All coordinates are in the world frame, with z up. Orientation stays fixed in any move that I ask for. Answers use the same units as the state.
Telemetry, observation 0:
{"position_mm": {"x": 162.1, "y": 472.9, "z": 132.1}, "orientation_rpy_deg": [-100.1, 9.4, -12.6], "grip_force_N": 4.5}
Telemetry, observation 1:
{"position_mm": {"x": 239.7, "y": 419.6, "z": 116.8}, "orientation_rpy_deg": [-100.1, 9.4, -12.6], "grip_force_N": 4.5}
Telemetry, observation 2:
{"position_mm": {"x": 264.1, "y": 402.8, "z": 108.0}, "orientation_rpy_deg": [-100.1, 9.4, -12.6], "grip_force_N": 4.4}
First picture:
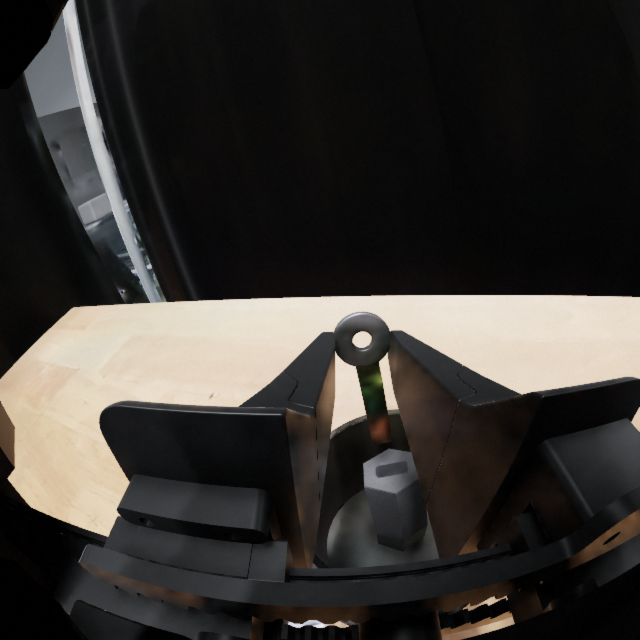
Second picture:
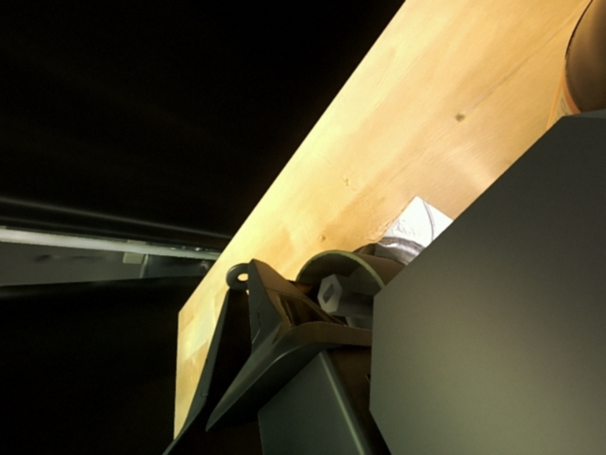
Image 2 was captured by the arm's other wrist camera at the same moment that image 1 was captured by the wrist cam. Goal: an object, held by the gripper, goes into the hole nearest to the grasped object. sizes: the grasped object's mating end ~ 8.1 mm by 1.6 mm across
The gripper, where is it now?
{"x": 264.1, "y": 402.8, "z": 108.0}
